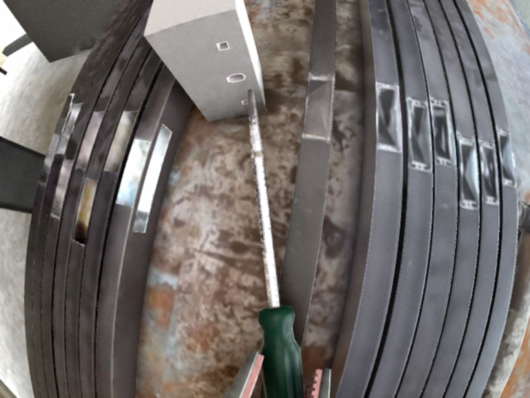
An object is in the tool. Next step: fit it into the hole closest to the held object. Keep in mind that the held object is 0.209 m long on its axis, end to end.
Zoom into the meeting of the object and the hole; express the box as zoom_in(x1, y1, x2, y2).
zoom_in(210, 40, 310, 140)
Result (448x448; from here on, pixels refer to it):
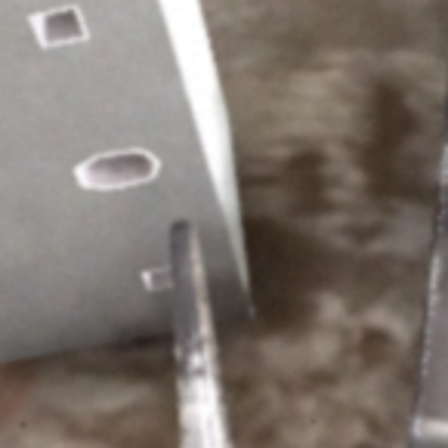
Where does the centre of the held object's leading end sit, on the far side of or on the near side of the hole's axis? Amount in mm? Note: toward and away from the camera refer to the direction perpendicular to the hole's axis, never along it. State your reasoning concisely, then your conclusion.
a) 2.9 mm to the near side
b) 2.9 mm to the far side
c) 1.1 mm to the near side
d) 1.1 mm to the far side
Leading end at (182, 221), hole at (118, 170)
Gap along the axis ≈ 12.5 mm
Pushed straight in, it lands at (175, 153)
Its miss has a component of 12.0 px to the near side
Scale that way ≈ 4.19 px/mm
Offset = 12.0 / 4.19 = 2.9 mm
=> a
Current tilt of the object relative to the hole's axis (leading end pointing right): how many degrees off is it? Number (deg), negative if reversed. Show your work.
Leading end at (182, 221)
30 mm back along its center line: (202, 407)
If it were straight, that would be at (200, 410)
The difference has a component of 2.4 px right
At about 7.88 px/mm, that's 2.4 / 7.88 = 0.3 mm
Its back end leans asin(0.3 / 30) = 1° that way, so its leading end points left
=> -1
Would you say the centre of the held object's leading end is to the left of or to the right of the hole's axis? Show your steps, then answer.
Leading end at (182, 221), hole at (118, 170)
Gap along the axis ≈ 12.5 mm
Pushed straight in, it lands at (175, 153)
Its miss has a component of 58.9 px right
Scale that way ≈ 6.95 px/mm
Offset = 58.9 / 6.95 = 8.5 mm
=> right
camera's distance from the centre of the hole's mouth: 17.3 cm
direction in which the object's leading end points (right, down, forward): [-0.11, -0.97, 0.22]
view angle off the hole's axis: 51°
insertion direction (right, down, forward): [-0.10, -0.98, 0.19]
